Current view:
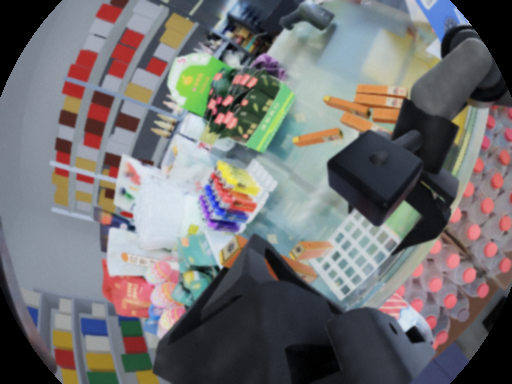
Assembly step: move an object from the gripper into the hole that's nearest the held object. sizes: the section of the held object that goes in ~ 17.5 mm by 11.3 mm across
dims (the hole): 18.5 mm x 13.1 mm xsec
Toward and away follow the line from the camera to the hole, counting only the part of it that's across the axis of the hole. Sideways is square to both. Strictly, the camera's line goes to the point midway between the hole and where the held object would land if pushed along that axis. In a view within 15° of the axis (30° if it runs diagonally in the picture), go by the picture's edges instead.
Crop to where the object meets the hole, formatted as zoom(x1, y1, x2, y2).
zoom(250, 220, 370, 340)
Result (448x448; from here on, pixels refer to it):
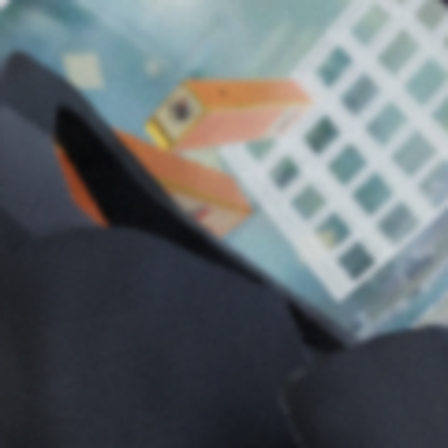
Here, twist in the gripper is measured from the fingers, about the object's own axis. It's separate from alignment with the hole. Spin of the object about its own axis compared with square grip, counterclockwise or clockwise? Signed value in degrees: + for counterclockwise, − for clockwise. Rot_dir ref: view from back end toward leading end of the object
-1
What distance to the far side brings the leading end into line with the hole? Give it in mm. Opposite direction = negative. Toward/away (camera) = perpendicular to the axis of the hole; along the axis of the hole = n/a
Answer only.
+1.2
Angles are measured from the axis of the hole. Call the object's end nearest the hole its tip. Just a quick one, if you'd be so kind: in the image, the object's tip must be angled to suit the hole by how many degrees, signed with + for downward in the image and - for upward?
-18°
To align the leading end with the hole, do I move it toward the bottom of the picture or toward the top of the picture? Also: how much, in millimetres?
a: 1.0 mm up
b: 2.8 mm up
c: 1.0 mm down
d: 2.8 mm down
b
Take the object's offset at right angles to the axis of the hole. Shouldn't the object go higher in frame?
Yes
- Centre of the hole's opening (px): (336,168)
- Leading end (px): (215,216)
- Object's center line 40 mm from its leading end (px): (98,179)
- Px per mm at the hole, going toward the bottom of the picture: 3.0
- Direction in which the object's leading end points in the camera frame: [0.72, 0.48, 0.49]
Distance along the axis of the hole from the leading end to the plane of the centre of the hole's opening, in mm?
Can't tell exactly from this far: roughly 70 to 95 mm. A closer look would settle it.
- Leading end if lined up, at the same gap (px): (207,206)
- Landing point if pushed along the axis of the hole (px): (342,175)
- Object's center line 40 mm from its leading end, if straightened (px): (102,246)
